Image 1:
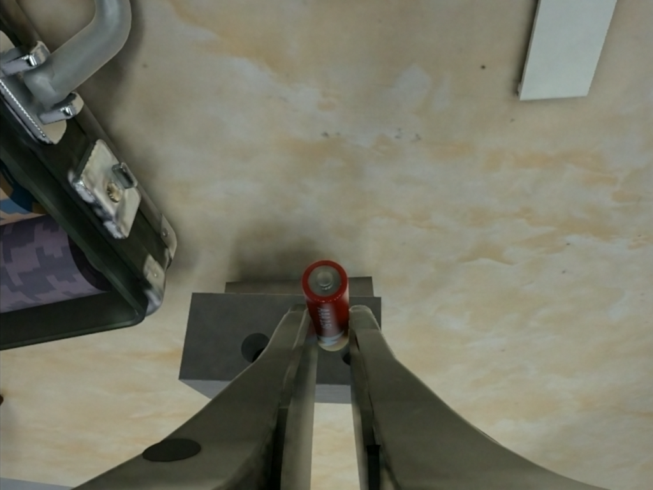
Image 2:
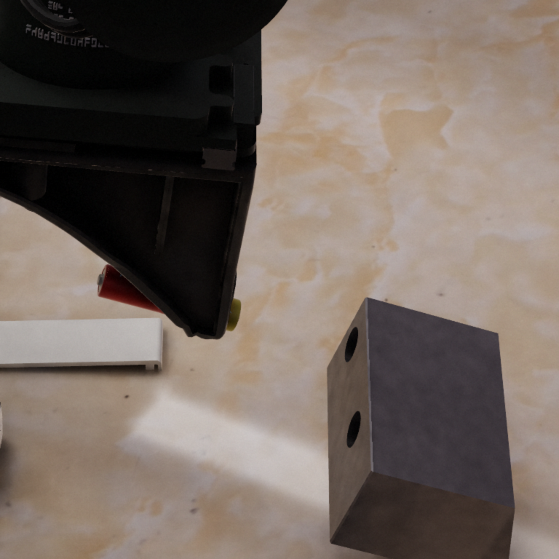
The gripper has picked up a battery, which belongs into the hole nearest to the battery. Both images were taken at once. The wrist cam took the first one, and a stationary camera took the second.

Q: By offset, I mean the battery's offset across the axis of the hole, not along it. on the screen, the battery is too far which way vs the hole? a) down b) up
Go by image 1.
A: a
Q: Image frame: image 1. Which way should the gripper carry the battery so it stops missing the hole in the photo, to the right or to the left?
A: It should carry it to the right.
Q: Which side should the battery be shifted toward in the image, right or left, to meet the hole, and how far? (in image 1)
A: Right, 6.6 mm
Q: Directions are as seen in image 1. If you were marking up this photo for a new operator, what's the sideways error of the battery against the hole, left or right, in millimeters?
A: Left, 6.6 mm
